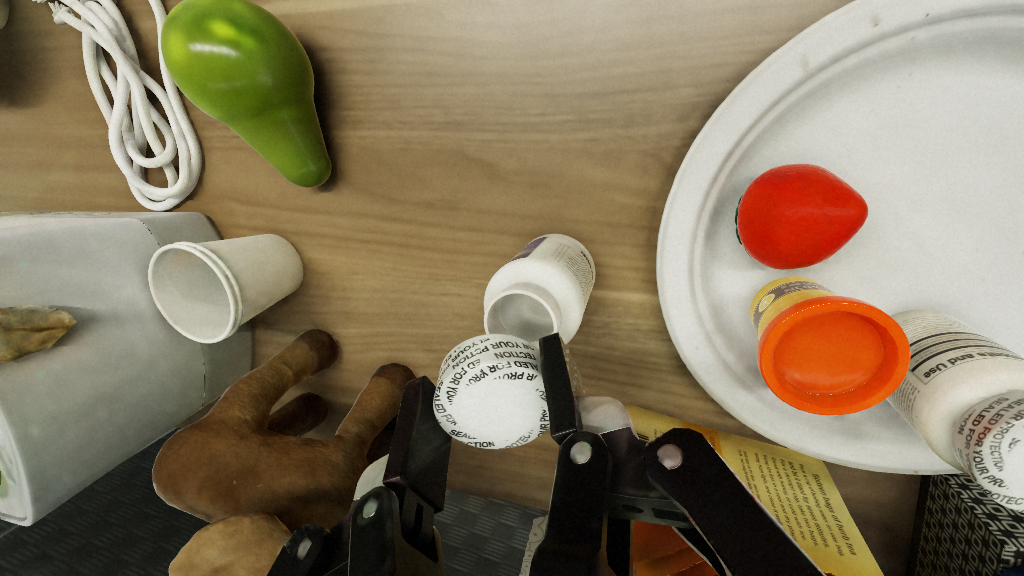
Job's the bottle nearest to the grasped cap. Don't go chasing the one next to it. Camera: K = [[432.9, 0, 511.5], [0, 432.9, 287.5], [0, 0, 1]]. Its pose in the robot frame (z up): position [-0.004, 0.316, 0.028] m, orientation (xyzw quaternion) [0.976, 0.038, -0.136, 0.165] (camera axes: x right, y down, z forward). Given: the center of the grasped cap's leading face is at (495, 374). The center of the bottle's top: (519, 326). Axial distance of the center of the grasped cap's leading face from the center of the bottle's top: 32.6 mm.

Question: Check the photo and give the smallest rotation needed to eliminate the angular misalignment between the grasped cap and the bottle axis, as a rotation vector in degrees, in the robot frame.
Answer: [-13, -17, 0]
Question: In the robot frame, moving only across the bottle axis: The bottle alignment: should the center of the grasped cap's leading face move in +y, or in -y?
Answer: +y
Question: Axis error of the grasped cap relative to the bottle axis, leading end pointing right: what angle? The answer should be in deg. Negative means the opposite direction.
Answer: -17
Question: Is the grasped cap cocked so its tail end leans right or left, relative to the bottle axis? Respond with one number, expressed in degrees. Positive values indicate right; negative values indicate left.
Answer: 17
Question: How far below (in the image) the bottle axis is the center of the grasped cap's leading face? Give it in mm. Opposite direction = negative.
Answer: 4.4
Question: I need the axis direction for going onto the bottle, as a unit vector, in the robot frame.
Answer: [0.00, 0.00, -1.00]
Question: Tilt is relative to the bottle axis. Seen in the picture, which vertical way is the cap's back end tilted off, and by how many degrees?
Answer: Down, 14°
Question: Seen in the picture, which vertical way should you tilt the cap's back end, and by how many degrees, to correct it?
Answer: Up, 14°
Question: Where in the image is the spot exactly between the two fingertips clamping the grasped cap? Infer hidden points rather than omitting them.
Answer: (493, 369)
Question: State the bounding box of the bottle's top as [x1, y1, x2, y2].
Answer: [484, 289, 557, 360]
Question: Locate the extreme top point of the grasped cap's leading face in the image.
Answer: (494, 330)
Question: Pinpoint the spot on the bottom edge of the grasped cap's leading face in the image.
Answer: (495, 412)
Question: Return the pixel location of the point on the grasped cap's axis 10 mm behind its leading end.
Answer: (494, 395)
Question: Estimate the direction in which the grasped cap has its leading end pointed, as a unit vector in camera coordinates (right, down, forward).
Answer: [-0.02, -0.54, 0.84]
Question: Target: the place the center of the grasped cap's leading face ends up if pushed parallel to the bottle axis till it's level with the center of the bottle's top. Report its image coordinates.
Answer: (519, 335)
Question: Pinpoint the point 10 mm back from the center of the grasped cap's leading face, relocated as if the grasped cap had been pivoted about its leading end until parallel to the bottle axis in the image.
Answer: (485, 389)
